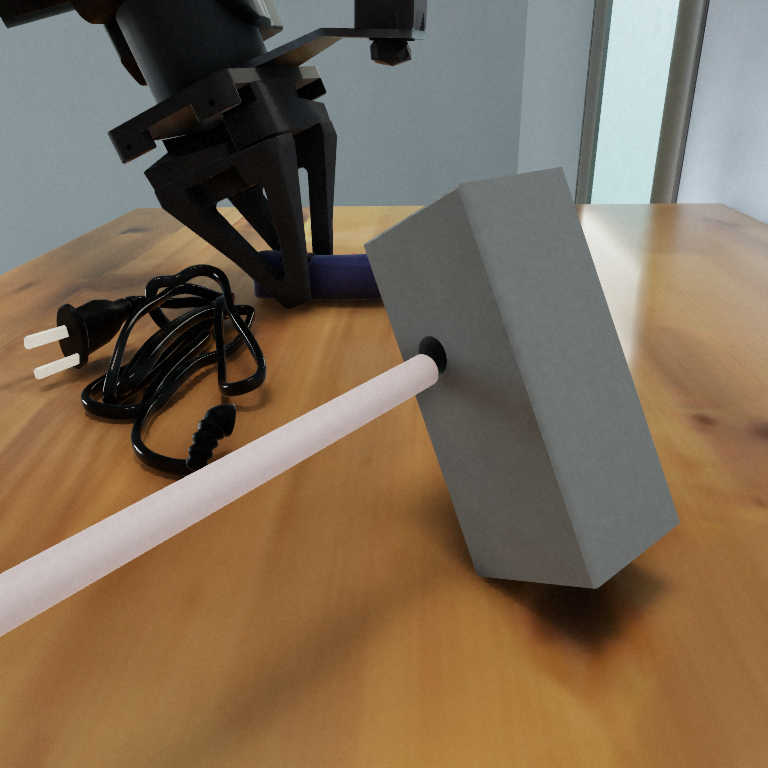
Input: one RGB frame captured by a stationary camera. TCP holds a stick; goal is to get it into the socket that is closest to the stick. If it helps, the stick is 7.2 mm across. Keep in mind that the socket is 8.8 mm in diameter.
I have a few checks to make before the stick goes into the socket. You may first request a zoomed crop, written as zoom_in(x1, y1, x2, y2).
zoom_in(330, 270, 480, 420)
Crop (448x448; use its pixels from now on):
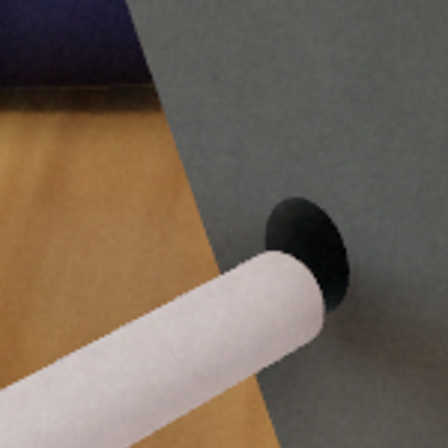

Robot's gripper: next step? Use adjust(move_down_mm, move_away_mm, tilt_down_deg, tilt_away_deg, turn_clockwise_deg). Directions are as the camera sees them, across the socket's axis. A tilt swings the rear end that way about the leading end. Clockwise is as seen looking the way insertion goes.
adjust(-2.3, -0.6, -6, 6, 0)
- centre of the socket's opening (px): (306,256)
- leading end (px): (288,296)
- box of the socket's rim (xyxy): [265, 197, 348, 314]
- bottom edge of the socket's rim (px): (327,313)
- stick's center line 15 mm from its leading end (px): (148,373)
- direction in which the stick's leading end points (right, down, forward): [0.67, -0.36, 0.65]
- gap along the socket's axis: 0.002 m
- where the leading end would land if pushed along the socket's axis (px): (312,287)
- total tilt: 8°
